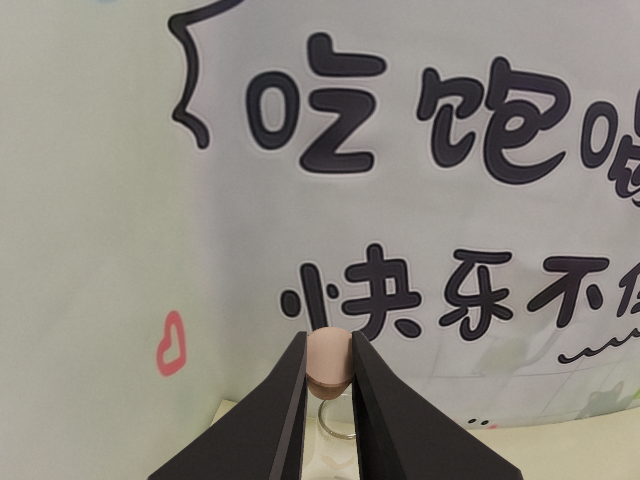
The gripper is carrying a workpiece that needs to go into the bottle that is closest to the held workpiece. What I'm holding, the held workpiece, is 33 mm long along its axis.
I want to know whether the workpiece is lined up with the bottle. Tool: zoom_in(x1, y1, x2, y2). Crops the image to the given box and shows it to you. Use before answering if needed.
zoom_in(220, 280, 390, 450)
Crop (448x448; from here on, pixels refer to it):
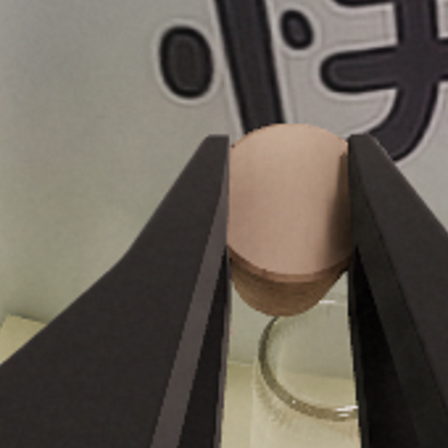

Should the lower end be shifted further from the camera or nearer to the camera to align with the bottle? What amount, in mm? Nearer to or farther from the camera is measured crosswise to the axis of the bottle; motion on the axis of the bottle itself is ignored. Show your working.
Lower end at (281, 270), bottle at (336, 350)
Gap along the axis ≈ 18.8 mm
Pushed straight in, it lands at (276, 328)
Its miss has a component of 15.0 px further from the camera
Scale that way ≈ 4.58 px/mm
Offset = 15.0 / 4.58 = 3.3 mm
So: nearer, 3.3 mm

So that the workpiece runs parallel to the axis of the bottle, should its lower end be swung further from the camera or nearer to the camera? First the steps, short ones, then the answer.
If it were straight, the workpiece would be seen about 36° from end-on
It's seen about 17° from end-on
Its top leans 36 - 17 = 19° nearer to the camera, so its lower end points further from the camera
So: nearer

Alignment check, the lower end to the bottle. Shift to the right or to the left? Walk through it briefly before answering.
Lower end at (281, 270), bottle at (336, 350)
Gap along the axis ≈ 18.8 mm
Pushed straight in, it lands at (276, 328)
Its miss has a component of 62.8 px to the left
Scale that way ≈ 5.58 px/mm
Offset = 62.8 / 5.58 = 11.3 mm
So: right

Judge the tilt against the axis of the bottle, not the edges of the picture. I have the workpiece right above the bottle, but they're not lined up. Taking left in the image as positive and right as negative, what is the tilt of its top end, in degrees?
-3°

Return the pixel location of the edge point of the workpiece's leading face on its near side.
(272, 317)

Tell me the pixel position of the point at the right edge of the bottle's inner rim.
(397, 356)

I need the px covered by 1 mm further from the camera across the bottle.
4.6

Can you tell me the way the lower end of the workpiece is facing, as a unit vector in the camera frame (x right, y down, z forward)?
[-0.03, 0.68, 0.74]

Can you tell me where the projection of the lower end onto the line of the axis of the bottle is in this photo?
(347, 294)
